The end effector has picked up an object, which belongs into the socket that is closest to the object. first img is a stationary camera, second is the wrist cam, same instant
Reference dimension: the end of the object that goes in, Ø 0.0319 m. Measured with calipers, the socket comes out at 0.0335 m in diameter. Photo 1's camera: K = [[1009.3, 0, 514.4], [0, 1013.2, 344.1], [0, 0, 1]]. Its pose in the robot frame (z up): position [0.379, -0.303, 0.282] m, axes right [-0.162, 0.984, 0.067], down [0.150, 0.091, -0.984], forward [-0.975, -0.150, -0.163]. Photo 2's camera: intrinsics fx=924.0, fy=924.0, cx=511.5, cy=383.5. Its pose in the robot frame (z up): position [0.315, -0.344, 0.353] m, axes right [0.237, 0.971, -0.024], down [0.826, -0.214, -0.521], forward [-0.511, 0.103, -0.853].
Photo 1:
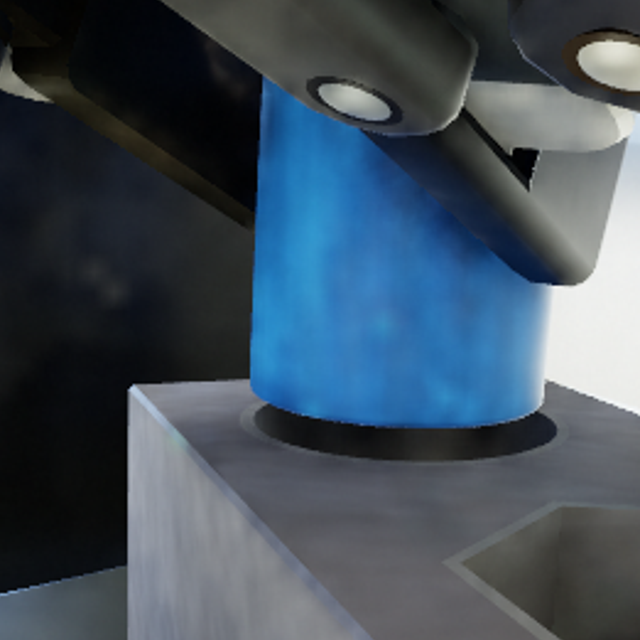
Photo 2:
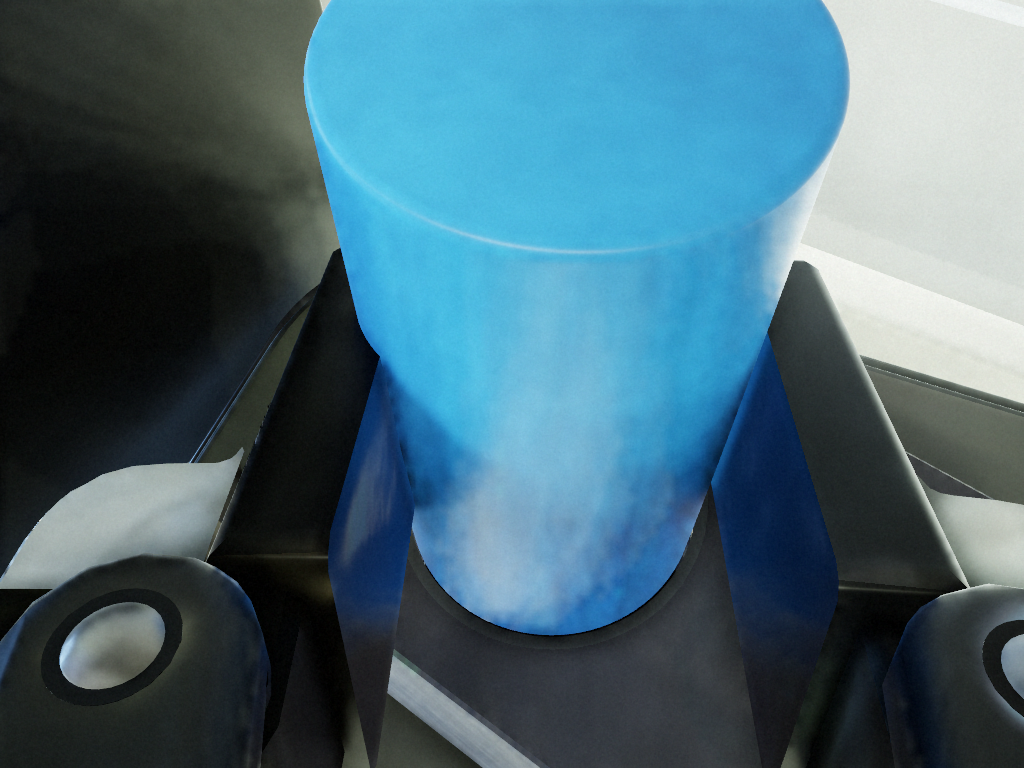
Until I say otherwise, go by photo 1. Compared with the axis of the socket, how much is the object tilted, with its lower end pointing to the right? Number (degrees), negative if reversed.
-1
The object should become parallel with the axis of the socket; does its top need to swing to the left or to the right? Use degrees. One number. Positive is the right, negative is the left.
-1
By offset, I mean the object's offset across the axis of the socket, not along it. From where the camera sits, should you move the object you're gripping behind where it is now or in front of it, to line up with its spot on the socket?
Behind
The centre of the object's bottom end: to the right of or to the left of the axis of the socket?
left
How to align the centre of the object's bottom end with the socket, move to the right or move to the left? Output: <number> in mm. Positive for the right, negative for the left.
1.2
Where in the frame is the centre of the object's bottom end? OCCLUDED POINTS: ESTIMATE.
(398, 394)
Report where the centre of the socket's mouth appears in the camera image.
(408, 419)
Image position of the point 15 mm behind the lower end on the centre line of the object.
(407, 257)
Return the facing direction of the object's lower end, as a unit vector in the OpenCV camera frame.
[-0.08, 0.98, 0.16]
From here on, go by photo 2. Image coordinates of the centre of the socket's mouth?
(552, 494)
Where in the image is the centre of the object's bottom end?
(551, 499)
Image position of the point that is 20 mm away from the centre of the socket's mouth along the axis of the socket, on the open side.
(555, 409)
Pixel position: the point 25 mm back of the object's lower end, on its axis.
(557, 381)
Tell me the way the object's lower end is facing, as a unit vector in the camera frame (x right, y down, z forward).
[0.01, 0.53, 0.85]
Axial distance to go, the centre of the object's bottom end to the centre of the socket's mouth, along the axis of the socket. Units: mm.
3.2 mm
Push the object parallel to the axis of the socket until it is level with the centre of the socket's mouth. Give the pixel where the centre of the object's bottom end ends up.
(551, 510)
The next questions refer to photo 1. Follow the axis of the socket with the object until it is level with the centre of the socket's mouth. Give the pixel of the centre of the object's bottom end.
(397, 422)
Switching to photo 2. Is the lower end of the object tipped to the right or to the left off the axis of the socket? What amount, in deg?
left, 1°
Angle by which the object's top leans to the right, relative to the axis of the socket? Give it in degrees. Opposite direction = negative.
1
